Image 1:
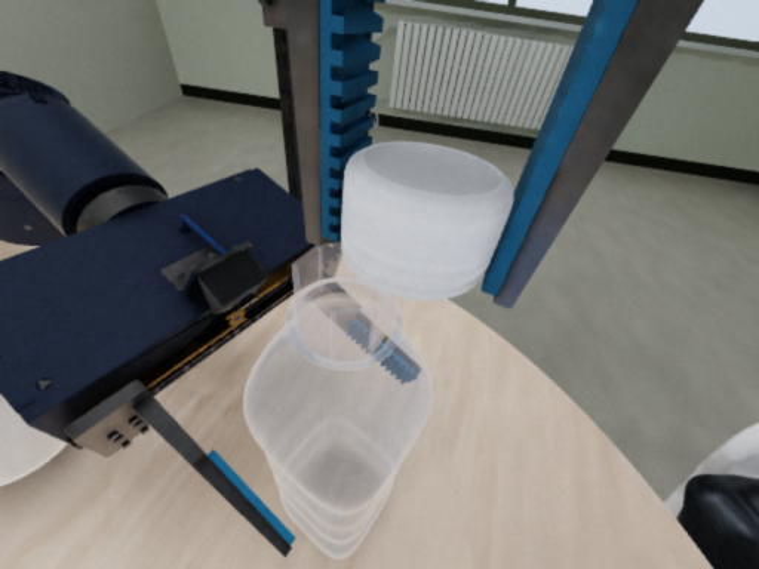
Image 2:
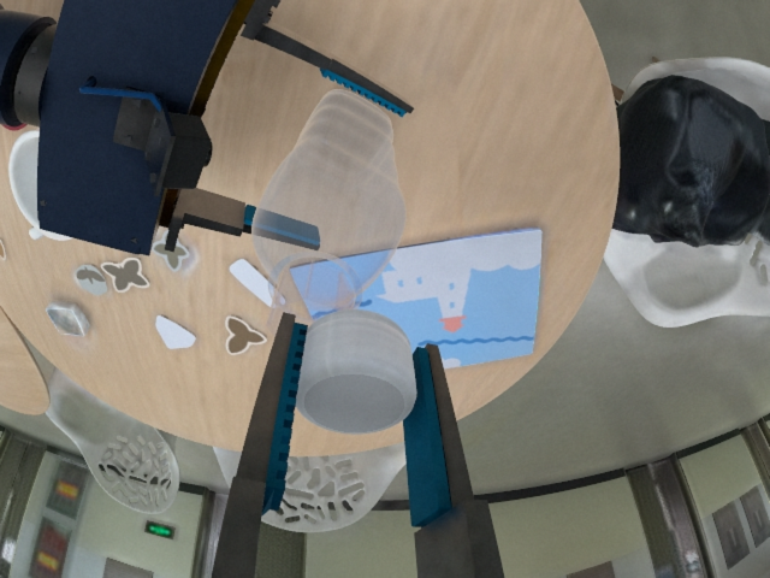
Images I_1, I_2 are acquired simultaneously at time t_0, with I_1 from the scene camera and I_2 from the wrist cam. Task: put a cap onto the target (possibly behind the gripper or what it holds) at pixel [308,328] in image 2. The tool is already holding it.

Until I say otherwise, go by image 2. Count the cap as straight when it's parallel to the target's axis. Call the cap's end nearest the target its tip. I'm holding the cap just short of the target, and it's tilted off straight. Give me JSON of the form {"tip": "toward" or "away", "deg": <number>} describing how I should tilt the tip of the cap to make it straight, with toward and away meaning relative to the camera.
{"tip": "toward", "deg": 5}
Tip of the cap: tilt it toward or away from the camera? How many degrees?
Toward, 5°
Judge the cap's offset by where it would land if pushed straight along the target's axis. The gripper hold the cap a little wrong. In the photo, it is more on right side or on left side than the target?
Right side
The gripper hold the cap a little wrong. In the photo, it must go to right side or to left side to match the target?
Left side
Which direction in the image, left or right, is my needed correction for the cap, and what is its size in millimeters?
Left, 14.9 mm
